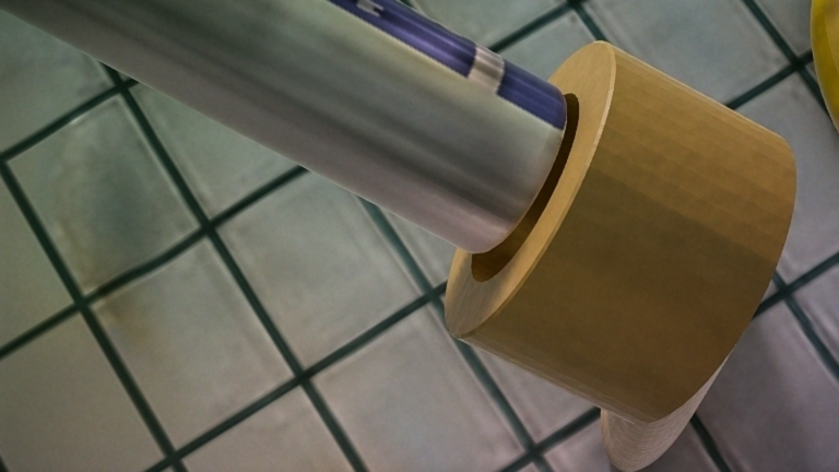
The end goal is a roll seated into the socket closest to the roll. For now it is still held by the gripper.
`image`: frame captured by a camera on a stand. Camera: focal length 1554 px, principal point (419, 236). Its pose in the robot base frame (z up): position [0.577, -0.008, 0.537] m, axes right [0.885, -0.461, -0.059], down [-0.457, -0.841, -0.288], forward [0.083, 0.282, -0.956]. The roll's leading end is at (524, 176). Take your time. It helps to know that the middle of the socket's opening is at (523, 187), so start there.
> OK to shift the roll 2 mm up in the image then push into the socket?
Not yet. That move goes the wrong way. Shift the roll 2 mm down in the image. Then push it straight in.

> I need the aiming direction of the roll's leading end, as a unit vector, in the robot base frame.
[0.58, -0.72, -0.38]

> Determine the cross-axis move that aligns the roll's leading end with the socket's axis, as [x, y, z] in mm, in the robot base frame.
[-1.7, -1.1, -0.5]

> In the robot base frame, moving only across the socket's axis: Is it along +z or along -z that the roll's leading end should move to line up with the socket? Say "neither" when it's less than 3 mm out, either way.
neither
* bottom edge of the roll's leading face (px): (482, 254)
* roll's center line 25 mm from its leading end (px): (418, 120)
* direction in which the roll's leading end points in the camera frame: [0.87, 0.45, 0.21]
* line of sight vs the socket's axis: 75°
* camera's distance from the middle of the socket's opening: 32.0 cm
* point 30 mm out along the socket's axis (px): (395, 121)
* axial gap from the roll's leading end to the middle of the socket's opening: 1 mm
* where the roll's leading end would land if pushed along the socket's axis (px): (528, 178)
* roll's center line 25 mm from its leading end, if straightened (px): (417, 121)
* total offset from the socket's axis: 2 mm
